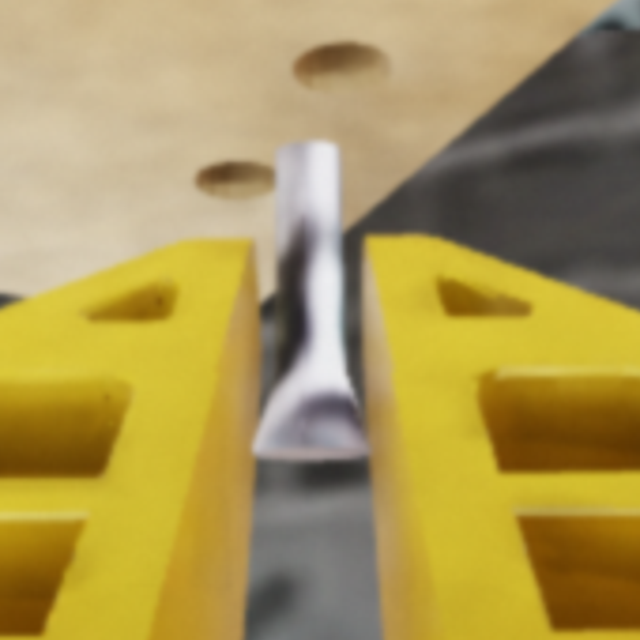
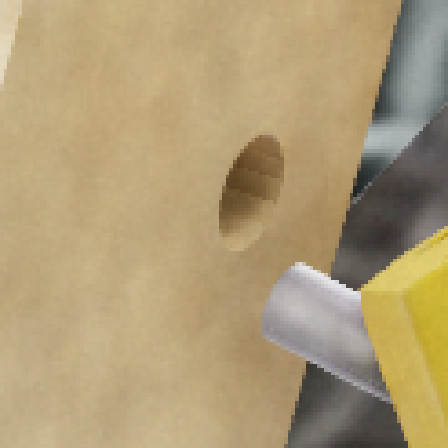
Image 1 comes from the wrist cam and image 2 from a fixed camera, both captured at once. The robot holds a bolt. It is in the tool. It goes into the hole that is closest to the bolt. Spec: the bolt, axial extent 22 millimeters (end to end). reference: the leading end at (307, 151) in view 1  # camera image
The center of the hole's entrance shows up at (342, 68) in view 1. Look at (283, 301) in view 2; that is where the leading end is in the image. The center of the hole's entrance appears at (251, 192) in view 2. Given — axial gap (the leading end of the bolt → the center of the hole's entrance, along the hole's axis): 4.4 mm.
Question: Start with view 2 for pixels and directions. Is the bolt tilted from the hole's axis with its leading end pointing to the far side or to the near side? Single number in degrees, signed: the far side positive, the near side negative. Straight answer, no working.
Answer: -4
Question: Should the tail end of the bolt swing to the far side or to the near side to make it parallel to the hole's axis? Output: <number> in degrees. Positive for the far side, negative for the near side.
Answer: -4
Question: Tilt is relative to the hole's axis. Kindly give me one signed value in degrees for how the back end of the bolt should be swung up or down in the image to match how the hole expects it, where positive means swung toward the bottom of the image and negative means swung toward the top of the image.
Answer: -7°
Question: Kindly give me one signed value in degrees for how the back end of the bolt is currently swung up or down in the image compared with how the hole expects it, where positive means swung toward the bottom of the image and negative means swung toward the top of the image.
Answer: +7°
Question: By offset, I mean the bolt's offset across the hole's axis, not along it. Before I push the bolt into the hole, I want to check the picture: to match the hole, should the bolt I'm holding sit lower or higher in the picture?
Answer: higher
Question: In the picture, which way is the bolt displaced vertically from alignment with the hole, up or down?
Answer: Down
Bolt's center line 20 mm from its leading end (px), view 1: (310, 423)
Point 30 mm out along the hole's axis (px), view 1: (360, 483)
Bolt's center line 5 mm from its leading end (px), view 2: (348, 334)
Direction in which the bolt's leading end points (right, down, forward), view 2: [-0.84, -0.39, 0.38]
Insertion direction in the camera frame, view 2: [-0.86, -0.26, 0.44]
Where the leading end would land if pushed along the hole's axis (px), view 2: (225, 280)
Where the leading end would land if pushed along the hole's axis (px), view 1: (306, 101)
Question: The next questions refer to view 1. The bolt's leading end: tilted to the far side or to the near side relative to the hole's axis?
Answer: Near side
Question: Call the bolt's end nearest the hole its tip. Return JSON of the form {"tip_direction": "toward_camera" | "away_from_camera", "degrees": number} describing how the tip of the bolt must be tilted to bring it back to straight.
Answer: {"tip_direction": "away_from_camera", "degrees": 8}
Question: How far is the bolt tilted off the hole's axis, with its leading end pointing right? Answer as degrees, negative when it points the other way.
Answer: 1
